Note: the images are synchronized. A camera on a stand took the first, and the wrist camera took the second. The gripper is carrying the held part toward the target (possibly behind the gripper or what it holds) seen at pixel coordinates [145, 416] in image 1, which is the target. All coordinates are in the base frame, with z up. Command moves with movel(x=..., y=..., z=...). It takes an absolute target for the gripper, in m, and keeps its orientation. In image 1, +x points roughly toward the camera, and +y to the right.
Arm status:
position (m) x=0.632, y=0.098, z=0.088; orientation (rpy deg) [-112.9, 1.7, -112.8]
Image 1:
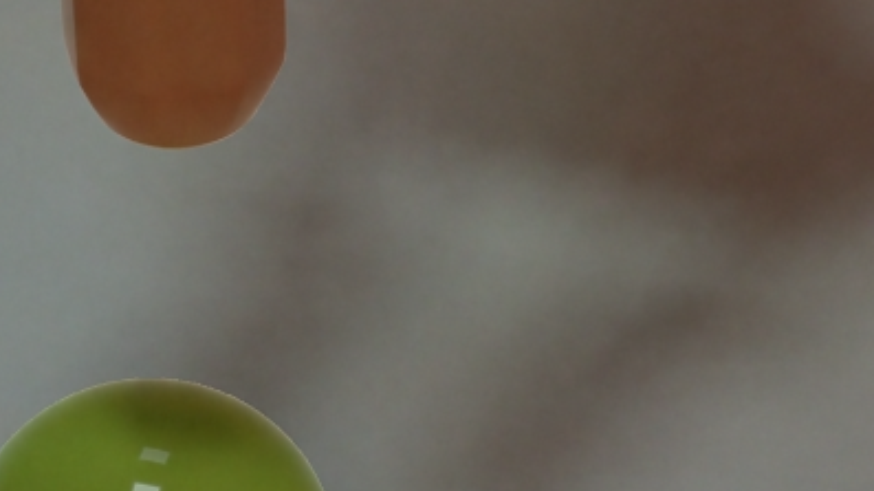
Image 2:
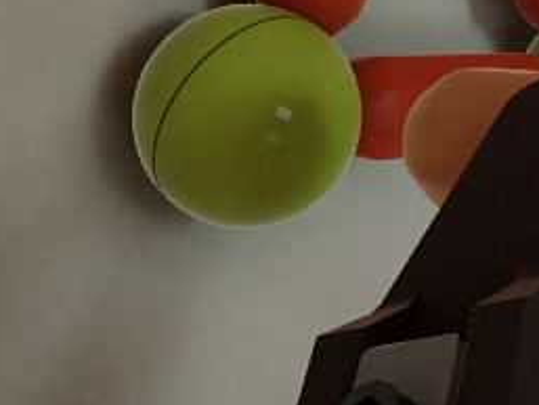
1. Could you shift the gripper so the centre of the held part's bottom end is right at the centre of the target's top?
movel(x=0.633, y=0.094, z=0.083)
